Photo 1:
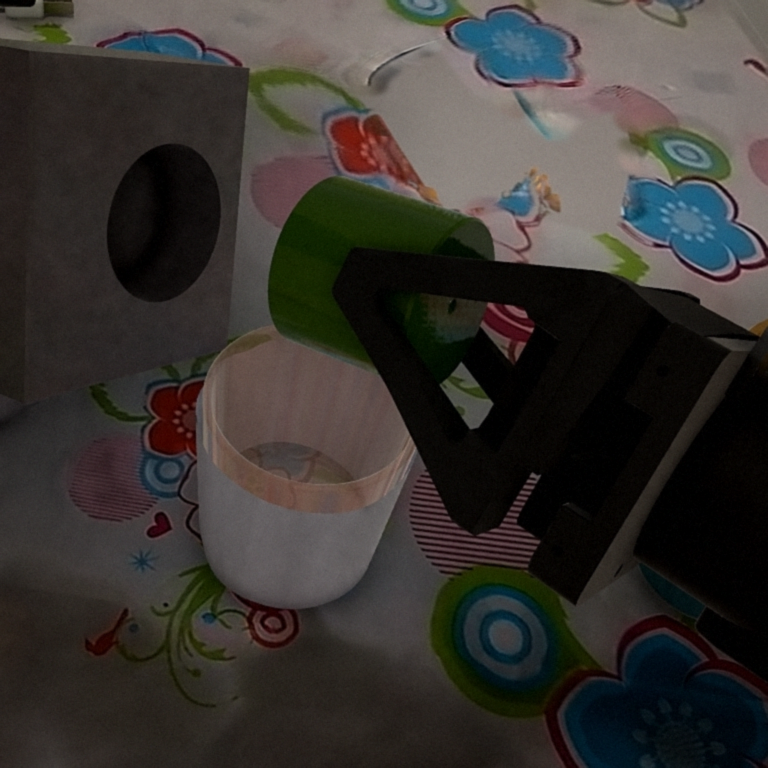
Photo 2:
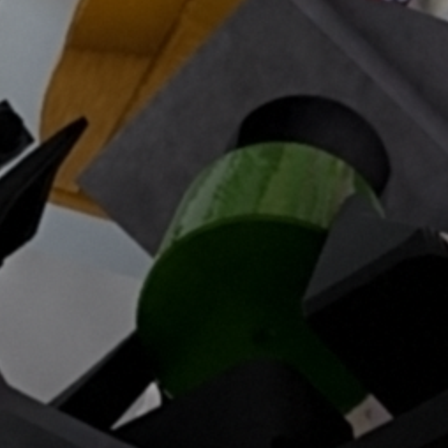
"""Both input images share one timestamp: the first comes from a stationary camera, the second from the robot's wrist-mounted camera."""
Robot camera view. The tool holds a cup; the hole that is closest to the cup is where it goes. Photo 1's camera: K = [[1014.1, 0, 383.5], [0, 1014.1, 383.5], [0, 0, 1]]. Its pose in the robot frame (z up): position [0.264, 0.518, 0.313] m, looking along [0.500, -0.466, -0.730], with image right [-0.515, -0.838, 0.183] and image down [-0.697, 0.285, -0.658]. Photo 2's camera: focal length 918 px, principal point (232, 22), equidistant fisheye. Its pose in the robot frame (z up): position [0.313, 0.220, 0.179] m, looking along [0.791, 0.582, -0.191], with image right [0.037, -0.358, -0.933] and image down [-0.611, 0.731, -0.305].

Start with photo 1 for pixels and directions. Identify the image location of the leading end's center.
(321, 261)

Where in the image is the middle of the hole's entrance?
(167, 224)

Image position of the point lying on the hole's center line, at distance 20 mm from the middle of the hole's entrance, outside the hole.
(213, 236)

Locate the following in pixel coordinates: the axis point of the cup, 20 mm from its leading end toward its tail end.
(377, 280)

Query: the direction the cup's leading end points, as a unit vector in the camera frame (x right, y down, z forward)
[-0.84, -0.34, 0.43]

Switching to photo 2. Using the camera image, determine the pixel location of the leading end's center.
(280, 244)

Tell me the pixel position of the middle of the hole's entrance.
(305, 178)

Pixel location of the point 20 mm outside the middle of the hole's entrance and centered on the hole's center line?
(297, 199)

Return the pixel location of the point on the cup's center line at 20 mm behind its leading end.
(273, 280)

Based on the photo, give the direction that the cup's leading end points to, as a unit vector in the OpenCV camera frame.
[0.12, -0.17, 0.98]

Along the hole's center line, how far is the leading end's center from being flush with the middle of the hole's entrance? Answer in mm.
61.2 mm

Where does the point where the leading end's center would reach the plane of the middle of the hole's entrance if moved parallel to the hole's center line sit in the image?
(307, 171)

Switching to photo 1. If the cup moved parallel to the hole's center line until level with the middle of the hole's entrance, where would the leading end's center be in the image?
(172, 221)

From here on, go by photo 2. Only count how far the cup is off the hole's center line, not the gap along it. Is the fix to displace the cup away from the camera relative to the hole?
Yes

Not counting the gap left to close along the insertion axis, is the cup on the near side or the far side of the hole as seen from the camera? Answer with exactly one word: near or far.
near
